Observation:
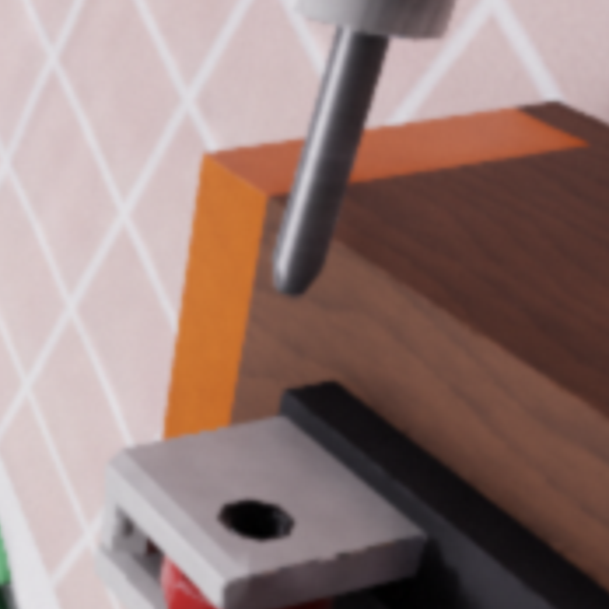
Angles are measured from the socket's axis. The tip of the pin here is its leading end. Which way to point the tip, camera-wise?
Away from the camera.
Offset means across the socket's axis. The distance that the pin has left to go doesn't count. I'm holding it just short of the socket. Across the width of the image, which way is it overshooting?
To the left.
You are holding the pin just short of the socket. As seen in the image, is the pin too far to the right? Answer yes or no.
No
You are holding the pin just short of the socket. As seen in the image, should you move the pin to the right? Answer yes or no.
Yes
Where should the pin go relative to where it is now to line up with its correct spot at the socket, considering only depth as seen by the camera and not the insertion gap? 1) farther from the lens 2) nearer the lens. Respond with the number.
1
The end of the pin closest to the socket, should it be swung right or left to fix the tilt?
It should be swung right.
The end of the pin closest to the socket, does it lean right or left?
It leans left.
